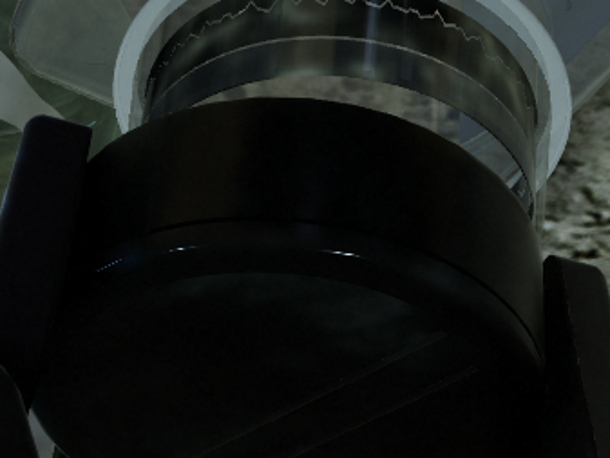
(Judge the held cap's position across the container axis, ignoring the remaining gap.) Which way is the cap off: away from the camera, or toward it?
away
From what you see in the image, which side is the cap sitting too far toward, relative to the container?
The left
